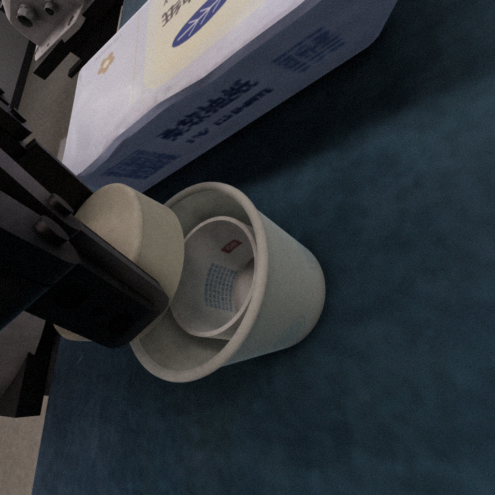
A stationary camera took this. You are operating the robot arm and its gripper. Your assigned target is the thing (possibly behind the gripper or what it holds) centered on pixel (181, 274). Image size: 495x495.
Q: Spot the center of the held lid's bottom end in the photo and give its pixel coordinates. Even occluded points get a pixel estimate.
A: (136, 269)
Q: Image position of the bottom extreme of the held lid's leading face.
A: (113, 339)
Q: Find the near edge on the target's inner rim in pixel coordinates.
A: (252, 292)
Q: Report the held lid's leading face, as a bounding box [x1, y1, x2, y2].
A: [97, 204, 185, 342]
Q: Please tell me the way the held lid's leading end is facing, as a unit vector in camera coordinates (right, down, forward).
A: [0.61, 0.28, 0.74]
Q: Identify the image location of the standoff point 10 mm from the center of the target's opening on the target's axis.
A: (159, 268)
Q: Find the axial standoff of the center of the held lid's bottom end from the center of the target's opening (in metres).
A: 0.0079 m
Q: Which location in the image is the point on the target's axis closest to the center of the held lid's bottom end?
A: (164, 269)
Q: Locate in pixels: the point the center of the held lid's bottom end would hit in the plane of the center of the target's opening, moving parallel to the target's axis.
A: (153, 274)
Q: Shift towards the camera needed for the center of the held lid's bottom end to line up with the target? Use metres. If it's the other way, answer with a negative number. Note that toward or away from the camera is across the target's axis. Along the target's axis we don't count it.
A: 0.0167
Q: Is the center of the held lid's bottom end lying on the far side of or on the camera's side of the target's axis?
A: far side
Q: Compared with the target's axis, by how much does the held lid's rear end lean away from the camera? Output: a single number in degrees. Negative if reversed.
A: 0
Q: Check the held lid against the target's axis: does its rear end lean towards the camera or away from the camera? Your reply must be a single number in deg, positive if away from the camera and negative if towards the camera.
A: 0
